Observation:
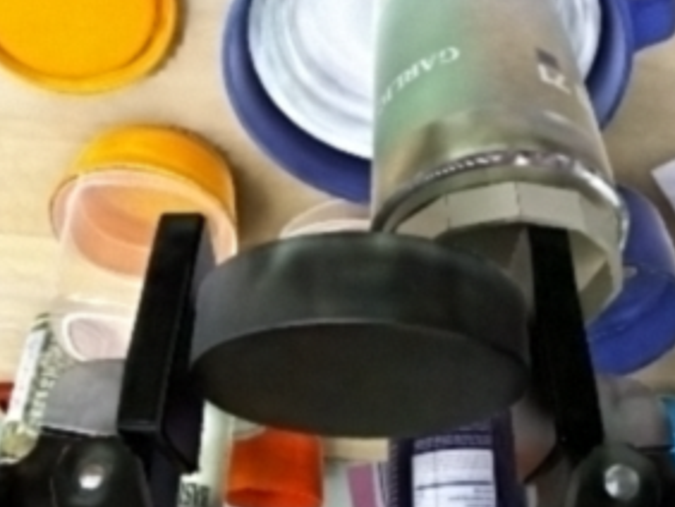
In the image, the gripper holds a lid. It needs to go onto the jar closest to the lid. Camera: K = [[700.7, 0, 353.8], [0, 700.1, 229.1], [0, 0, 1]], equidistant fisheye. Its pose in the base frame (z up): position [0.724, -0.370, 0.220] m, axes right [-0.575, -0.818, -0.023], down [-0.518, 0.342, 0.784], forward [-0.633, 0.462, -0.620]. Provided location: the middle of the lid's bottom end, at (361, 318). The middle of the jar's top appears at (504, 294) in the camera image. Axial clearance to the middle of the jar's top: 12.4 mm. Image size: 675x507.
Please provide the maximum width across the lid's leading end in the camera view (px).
328 px

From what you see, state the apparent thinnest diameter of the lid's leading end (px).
146 px

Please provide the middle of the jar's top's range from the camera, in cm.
12.6 cm

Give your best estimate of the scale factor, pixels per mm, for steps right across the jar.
5.5

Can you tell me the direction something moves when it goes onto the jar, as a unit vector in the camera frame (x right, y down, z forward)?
[0.02, -0.78, 0.62]

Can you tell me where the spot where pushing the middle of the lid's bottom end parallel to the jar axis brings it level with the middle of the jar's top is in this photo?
(362, 252)

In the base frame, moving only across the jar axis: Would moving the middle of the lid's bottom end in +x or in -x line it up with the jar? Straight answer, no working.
-x

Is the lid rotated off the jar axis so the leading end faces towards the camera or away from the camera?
towards

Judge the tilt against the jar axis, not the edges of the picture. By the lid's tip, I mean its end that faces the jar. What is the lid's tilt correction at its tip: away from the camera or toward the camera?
The tip needs 6° away from the camera.

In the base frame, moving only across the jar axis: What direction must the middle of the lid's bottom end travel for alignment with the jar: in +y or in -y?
-y

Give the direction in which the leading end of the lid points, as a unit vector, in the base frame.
[0.08, -0.06, -1.00]

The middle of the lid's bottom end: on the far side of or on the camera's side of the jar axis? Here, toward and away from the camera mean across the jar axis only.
camera's side

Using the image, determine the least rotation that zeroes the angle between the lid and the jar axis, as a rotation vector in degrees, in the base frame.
[3, 5, 0]

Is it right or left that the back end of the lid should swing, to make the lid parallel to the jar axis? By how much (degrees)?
right, 1°
